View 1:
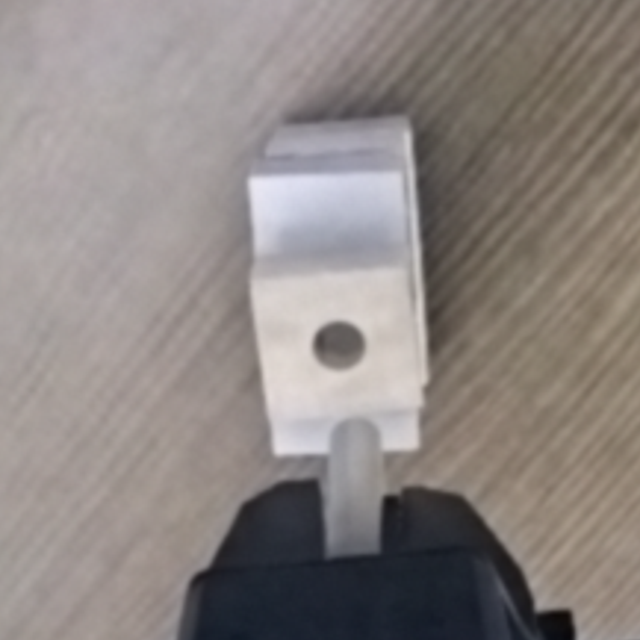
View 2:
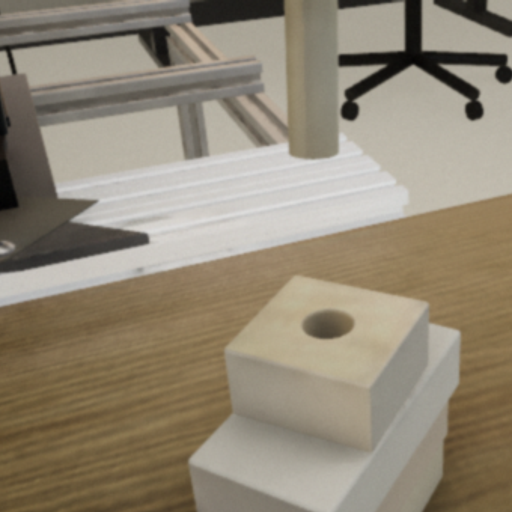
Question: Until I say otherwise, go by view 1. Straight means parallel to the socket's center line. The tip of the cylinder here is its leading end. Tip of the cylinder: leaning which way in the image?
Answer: Left

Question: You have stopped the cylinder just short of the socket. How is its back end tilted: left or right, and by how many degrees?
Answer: Right, 2°

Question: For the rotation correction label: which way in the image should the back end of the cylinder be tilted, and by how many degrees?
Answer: Left, 2°

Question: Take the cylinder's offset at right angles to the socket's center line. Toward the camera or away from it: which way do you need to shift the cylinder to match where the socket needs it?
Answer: Toward

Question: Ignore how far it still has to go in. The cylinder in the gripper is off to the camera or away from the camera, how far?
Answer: Away from the camera, 3.5 mm.

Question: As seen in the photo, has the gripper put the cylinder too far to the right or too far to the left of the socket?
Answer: It has put it too far to the right.

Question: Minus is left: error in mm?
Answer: 3.4 mm

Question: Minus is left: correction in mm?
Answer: -3.4 mm

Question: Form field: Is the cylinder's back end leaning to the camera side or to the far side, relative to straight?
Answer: The back end leans 7° to the far side.

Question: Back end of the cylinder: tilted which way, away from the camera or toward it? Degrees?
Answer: Away from the camera, 7°

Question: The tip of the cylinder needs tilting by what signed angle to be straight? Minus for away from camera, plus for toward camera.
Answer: -7°
